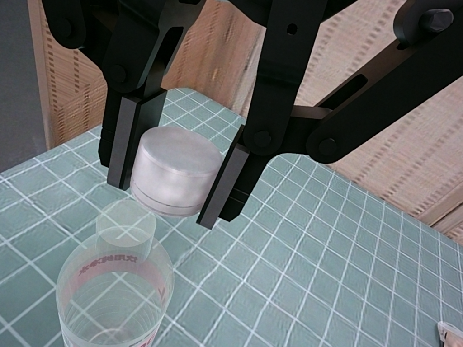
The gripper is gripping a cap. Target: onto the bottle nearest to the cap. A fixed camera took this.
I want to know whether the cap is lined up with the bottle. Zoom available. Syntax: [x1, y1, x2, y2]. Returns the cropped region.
[60, 70, 290, 300]
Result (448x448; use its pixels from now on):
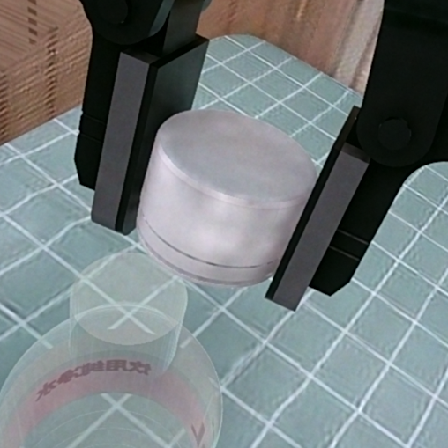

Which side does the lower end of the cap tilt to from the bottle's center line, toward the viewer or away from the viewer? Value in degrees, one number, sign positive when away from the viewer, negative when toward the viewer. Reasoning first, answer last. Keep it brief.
If it were straight, the cap would be seen about 42° from end-on
It's seen about 51° from end-on
Its rear end leans 51 - 42 = 9° away from the viewer, so its lower end points toward the viewer
Answer: -9

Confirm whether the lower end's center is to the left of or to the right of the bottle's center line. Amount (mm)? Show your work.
Lower end at (213, 234), bottle at (130, 295)
Gap along the axis ≈ 29.1 mm
Pushed straight on, it lands at (192, 313)
Its miss has a component of 64.2 px to the right
Scale that way ≈ 4.38 px/mm
Offset = 64.2 / 4.38 = 14.7 mm
Answer: 14.7 mm right

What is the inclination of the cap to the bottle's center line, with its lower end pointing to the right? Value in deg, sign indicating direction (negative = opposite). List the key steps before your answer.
Lower end at (213, 234)
20 mm back along its center line: (240, 154)
If it were straight, that would be at (233, 162)
The difference has a component of 6.9 px to the right
At about 5.49 px/mm, that's 6.9 / 5.49 = 1.3 mm
Its rear end leans asin(1.3 / 20) = 4° that way, so its lower end points to the left
Answer: -4

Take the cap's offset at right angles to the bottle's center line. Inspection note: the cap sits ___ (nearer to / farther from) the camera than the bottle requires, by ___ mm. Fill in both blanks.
Nearer to, 2.4 mm

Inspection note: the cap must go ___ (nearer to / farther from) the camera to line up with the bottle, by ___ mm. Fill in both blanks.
Farther from, 2.4 mm
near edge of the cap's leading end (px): (208, 286)
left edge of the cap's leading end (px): (137, 216)
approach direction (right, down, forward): [-0.31, 0.69, 0.66]
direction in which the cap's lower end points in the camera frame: [-0.36, 0.78, 0.52]
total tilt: 10°
